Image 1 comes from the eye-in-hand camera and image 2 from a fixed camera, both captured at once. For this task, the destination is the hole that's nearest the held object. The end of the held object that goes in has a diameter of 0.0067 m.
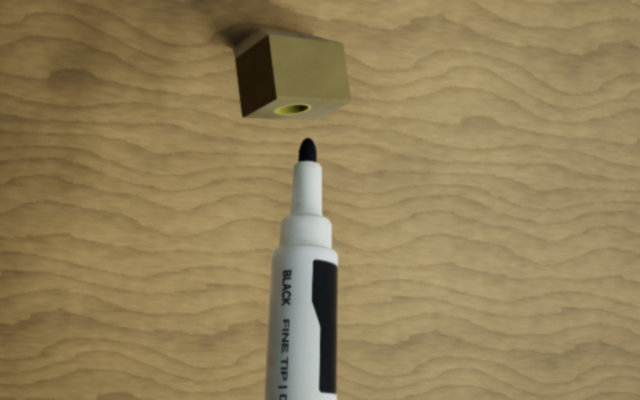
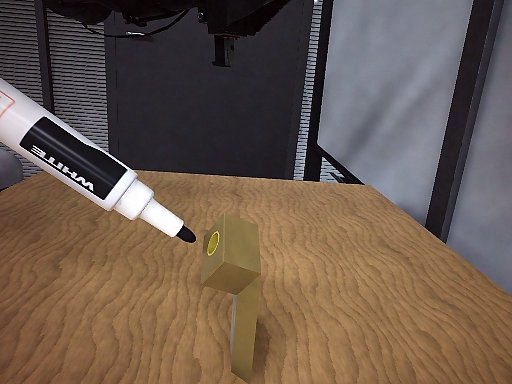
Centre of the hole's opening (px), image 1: (292, 109)
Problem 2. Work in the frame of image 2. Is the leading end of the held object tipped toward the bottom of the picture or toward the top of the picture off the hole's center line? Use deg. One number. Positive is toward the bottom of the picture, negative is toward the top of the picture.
15
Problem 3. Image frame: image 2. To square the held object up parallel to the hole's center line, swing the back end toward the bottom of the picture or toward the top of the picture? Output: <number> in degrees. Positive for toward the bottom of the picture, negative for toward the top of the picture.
15
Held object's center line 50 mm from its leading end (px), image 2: (59, 149)
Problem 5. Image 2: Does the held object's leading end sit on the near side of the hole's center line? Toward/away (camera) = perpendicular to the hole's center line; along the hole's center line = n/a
Yes
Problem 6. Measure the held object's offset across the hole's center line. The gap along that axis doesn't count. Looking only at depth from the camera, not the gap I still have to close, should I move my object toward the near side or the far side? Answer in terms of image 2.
Toward the far side.
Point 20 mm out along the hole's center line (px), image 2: (159, 224)
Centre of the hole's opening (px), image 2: (213, 243)
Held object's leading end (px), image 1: (308, 138)
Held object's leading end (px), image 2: (195, 241)
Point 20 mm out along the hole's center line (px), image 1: (303, 193)
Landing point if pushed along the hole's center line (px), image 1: (304, 108)
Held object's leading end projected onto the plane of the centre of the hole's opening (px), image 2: (214, 247)
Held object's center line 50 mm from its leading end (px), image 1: (301, 356)
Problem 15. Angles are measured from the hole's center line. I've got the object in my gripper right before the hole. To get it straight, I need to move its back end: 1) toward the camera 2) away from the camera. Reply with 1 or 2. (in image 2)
1
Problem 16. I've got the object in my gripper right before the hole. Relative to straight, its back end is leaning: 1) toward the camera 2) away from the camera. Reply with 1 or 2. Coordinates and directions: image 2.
2
